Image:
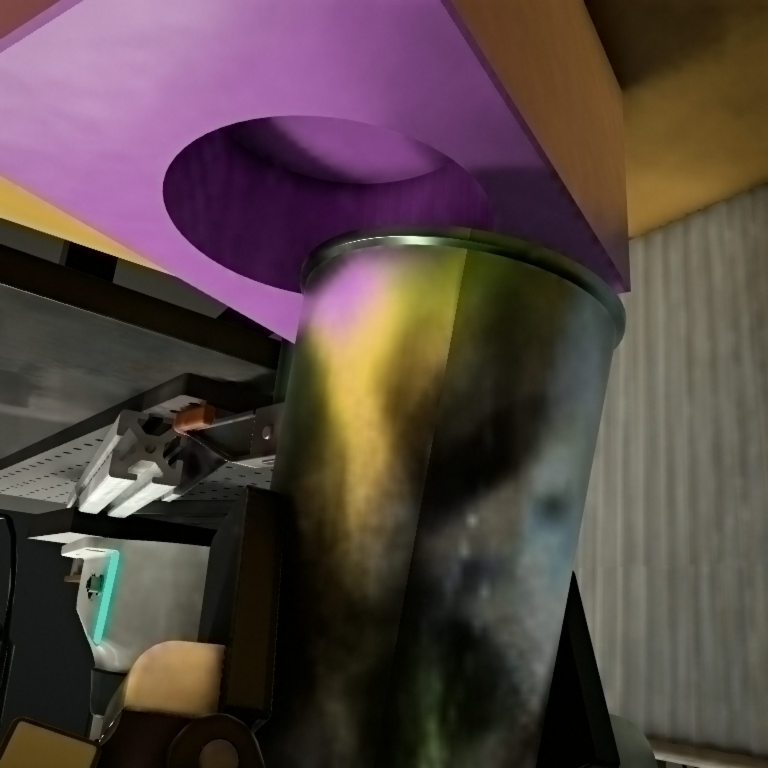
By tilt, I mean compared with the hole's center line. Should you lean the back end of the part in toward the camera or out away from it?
toward
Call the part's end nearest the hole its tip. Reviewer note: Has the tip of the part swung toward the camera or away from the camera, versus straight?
The tip has swung 2° toward the camera.
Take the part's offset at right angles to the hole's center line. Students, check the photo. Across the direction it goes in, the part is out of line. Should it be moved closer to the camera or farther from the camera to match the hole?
Closer
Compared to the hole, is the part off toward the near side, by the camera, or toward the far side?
Toward the far side, 5.6 mm.
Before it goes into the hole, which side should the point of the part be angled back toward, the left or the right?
It should be angled back toward the left.
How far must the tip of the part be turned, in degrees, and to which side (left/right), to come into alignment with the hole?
7 degrees, left
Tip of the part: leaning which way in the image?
Right
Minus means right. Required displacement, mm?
27.7 mm
